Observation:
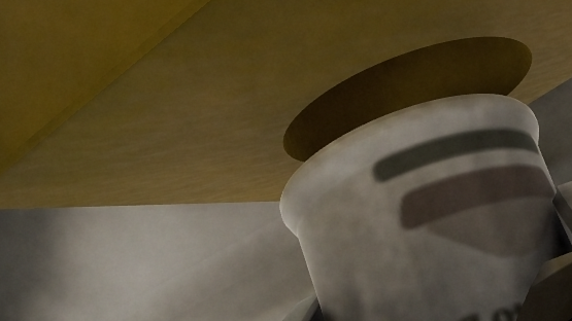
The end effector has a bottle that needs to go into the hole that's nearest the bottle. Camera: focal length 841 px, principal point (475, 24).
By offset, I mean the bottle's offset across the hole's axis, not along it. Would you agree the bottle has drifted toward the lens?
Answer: Yes
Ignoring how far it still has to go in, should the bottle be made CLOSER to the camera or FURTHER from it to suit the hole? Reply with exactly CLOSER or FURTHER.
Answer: FURTHER
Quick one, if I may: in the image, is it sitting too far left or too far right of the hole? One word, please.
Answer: left
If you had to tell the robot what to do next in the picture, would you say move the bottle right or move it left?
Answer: I'd say move it right.
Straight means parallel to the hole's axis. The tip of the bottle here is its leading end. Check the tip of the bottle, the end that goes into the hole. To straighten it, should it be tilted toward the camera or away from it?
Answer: Toward the camera
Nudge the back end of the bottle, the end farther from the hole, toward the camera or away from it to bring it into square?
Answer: Away from it
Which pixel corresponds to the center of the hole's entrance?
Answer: (411, 105)
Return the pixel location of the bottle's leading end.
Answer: (410, 163)
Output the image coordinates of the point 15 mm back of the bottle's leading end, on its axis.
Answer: (441, 249)
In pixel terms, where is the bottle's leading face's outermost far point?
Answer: (426, 202)
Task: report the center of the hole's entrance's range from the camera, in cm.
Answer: 14.7 cm
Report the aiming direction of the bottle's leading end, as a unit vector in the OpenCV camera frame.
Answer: [-0.36, -0.81, 0.47]
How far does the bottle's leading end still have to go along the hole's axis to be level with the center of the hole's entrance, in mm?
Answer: 11 mm
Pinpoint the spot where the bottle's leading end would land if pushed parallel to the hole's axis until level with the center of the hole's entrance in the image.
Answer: (388, 104)
